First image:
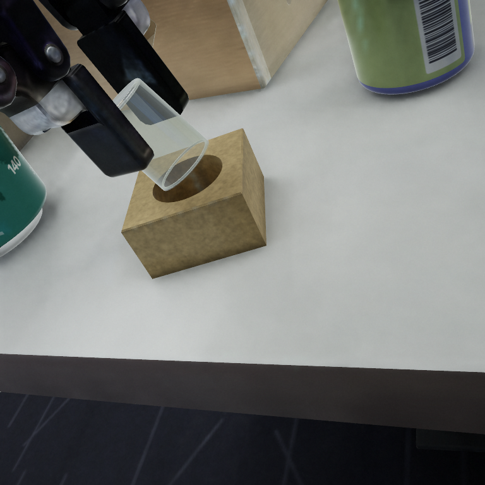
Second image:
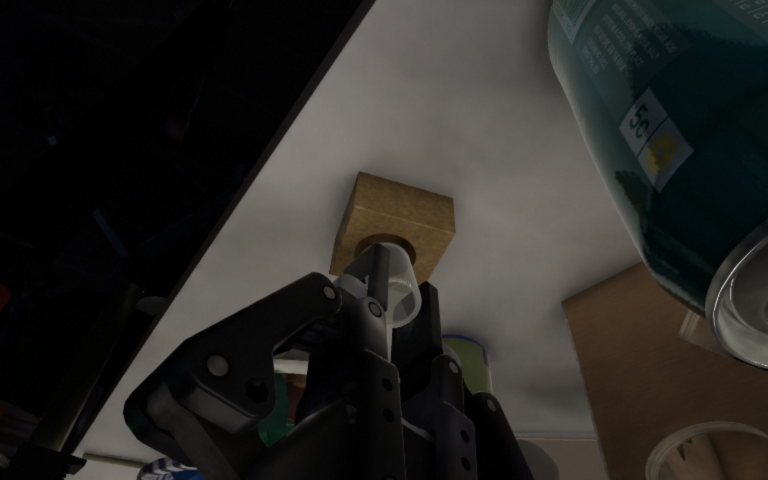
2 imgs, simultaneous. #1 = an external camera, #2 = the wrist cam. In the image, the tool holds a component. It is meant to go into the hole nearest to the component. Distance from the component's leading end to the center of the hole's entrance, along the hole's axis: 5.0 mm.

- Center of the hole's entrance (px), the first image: (187, 177)
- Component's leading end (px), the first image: (185, 164)
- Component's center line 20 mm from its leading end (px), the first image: (142, 126)
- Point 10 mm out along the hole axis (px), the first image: (175, 155)
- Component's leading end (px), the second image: (383, 266)
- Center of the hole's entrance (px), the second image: (385, 255)
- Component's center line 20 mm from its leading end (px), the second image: (389, 288)
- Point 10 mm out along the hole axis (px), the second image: (383, 272)
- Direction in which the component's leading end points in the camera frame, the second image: [-0.11, -0.41, 0.91]
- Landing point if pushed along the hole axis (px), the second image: (384, 258)
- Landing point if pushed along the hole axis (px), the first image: (191, 176)
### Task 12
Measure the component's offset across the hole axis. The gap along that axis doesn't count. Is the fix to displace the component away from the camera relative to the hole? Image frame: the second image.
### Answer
No
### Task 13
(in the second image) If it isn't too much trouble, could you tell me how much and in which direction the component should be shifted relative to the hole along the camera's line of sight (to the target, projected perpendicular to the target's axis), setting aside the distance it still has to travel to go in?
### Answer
1.6 mm toward the camera
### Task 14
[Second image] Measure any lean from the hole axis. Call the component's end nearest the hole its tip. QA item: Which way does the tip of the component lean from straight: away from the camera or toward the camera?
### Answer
The tip leans 21° away from the camera.
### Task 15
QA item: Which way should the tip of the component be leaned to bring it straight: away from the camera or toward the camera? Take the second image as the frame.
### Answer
The tip should be leaned 21° toward the camera.
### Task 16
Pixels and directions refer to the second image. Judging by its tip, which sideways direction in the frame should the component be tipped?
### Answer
Right
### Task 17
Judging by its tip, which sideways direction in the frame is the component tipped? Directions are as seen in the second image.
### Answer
Left
